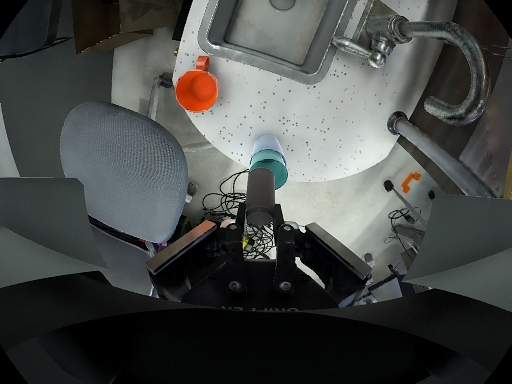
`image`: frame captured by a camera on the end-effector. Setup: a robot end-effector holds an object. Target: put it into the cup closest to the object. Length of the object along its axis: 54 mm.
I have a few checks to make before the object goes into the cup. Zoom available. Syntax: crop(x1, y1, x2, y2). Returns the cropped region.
crop(200, 110, 330, 240)
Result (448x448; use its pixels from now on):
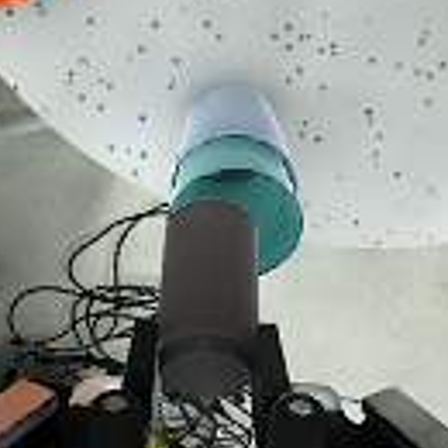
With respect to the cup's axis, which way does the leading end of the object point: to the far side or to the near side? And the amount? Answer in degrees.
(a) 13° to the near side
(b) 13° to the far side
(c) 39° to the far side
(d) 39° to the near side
a
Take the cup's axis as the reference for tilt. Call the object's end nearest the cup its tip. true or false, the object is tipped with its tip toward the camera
true
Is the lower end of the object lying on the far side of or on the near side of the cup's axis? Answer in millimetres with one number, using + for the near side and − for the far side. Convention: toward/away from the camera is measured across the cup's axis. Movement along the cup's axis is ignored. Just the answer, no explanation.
19.6
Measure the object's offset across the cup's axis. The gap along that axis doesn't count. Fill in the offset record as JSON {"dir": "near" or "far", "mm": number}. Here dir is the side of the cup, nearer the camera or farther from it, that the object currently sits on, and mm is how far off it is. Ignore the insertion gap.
{"dir": "near", "mm": 19.6}
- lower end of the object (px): (211, 223)
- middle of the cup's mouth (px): (234, 227)
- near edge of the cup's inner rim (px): (233, 170)
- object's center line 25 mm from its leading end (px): (209, 288)
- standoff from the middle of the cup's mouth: 27.1 mm
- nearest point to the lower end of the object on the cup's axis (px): (237, 274)
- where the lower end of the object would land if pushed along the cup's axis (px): (211, 179)
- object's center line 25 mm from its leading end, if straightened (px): (212, 274)
